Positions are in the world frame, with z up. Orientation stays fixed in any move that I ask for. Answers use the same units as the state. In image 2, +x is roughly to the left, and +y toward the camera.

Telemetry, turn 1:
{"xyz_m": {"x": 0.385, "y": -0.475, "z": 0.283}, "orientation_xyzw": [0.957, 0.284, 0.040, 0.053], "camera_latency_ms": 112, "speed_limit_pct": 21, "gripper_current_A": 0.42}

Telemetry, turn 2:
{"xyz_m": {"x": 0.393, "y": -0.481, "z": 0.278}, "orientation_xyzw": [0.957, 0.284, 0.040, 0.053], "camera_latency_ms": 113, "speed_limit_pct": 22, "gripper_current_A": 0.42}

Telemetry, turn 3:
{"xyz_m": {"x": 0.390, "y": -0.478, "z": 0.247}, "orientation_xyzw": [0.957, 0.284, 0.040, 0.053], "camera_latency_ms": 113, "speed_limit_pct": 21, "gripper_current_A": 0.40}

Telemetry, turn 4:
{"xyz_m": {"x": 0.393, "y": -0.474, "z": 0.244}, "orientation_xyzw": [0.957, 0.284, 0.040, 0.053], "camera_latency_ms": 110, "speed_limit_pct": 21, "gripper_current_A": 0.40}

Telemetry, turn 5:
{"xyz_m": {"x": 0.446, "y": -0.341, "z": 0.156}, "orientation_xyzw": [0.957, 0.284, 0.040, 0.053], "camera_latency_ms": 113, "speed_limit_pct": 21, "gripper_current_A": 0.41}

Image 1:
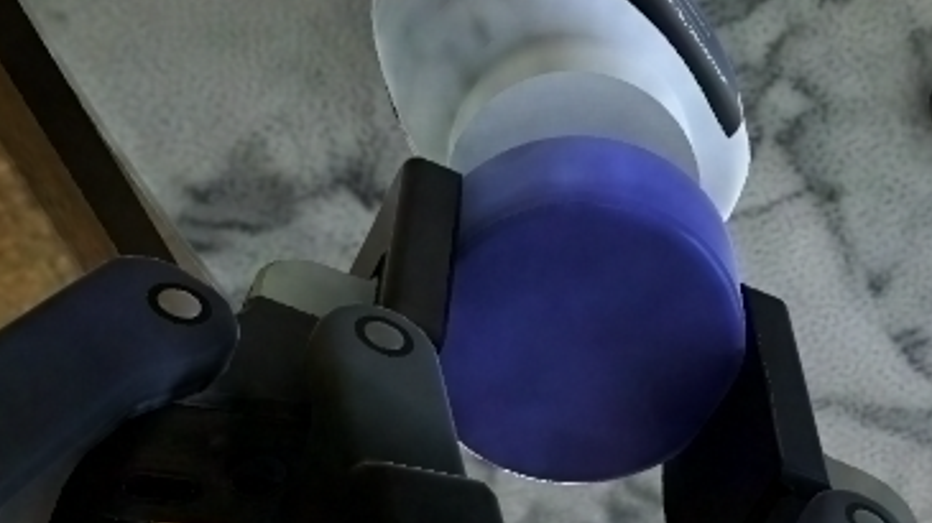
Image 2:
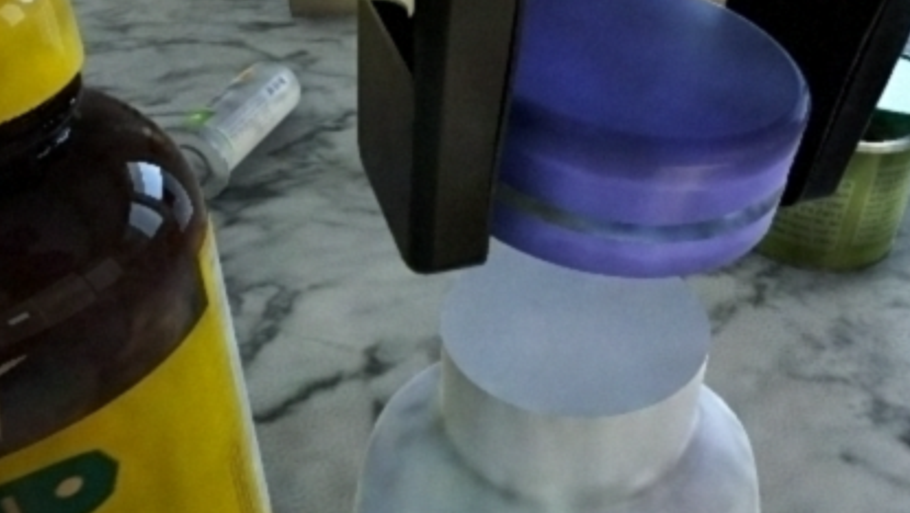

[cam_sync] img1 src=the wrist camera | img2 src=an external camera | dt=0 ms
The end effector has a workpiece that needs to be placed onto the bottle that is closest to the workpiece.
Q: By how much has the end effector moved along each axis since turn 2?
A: {"x": 0.053, "y": 0.140, "z": -0.122}

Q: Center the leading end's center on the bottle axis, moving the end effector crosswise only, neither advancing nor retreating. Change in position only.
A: {"x": 0.001, "y": -0.001, "z": 0.000}
